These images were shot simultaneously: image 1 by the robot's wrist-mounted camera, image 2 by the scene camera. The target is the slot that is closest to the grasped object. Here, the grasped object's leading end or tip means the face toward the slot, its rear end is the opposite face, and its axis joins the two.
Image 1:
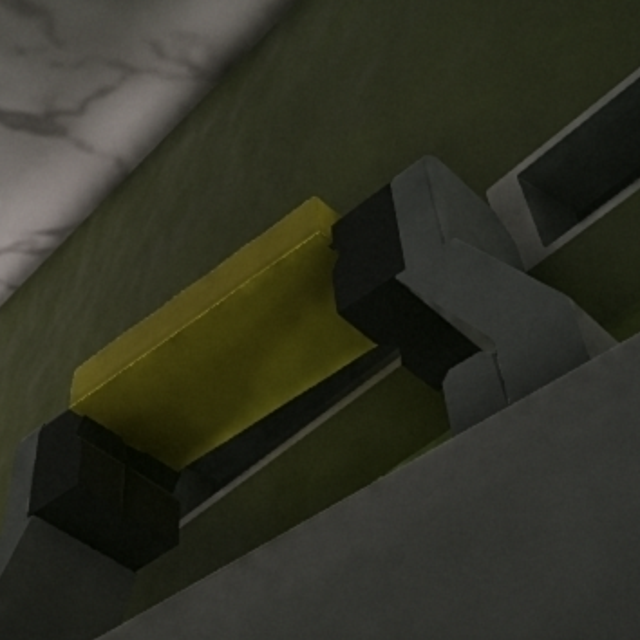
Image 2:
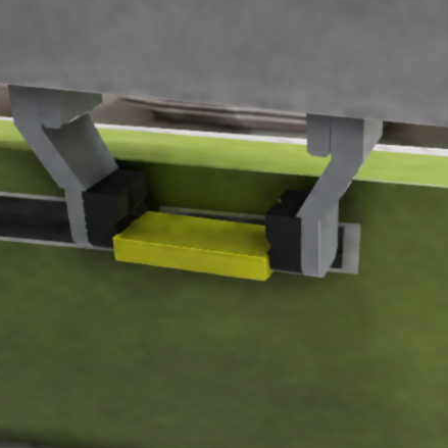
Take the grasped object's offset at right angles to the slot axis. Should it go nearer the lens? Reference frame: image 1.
No
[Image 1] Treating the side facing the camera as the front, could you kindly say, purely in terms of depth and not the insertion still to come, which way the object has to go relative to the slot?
Toward the back
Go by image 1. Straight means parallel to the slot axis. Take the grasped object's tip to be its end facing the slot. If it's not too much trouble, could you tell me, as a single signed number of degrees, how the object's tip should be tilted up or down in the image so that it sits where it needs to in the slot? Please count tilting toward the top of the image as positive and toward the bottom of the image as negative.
+8°
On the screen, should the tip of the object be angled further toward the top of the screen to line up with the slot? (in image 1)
Yes
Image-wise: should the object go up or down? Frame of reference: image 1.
Down
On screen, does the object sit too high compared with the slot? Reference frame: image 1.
Yes
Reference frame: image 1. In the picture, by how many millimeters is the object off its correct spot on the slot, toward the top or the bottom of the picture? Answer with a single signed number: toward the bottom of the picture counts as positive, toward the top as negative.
-5 mm
